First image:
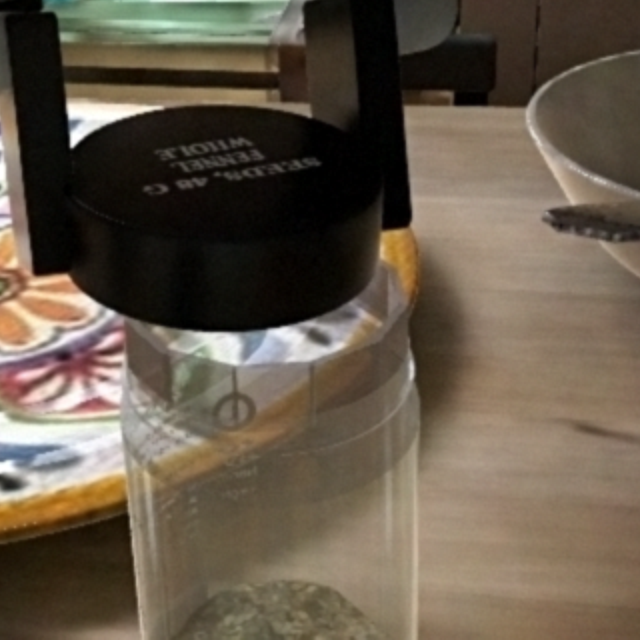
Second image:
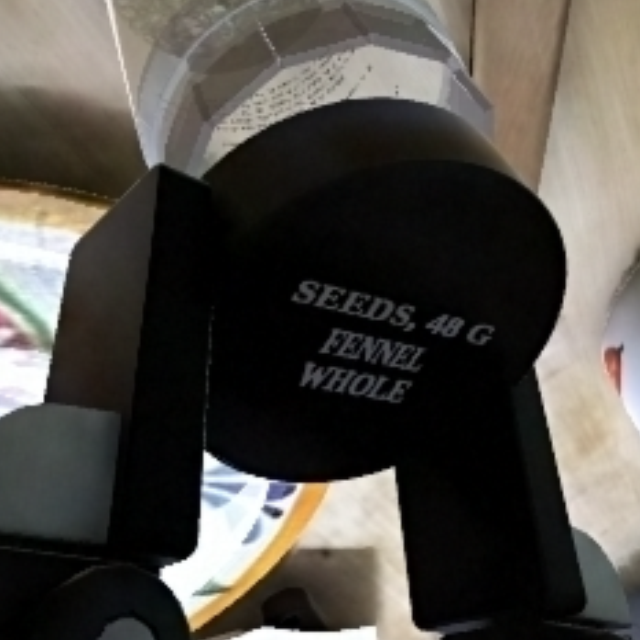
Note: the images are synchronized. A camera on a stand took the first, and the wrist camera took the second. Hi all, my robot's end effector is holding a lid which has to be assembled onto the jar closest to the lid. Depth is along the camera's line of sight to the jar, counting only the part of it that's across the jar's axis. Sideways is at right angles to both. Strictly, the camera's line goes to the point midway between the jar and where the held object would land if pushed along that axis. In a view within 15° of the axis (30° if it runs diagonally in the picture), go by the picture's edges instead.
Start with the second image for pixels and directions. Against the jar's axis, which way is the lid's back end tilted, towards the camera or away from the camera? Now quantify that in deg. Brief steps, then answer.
If it were straight, the lid would be seen about 48° from end-on
It's seen about 44° from end-on
Its back end leans 48 - 44 = 4° towards the camera, so its leading end points away from the camera
Answer: 4 degrees towards
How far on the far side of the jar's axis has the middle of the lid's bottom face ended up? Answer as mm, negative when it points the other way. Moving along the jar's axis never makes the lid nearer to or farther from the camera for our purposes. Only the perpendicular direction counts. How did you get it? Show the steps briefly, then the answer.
The second image: leading end at x=342, y=266, jar at x=344, y=187
The first image: leading end at x=220, y=246, jar at x=264, y=293
Let g be the gap along the axis, d the offset away from the second image's camera, and s the offset to the right in the second image
s ≈ -4.7 mm
In the second image it looks 8.5 mm out along the axis: 0.68 g + 0.73 d + 0.03 s = 8.5
In the first image it looks -6.2 mm across the axis (right is positive): -0.97 d - 0.23 s = -6.2
Solving: g = 4.6 mm, d = 7.5 mm
Answer: 7.5
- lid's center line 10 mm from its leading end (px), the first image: x=221, y=186
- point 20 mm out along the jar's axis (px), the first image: x=259, y=166
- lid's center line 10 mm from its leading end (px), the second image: x=370, y=321
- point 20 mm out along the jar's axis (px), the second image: x=407, y=302
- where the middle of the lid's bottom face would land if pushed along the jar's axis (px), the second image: x=330, y=242
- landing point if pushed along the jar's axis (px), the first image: x=222, y=274
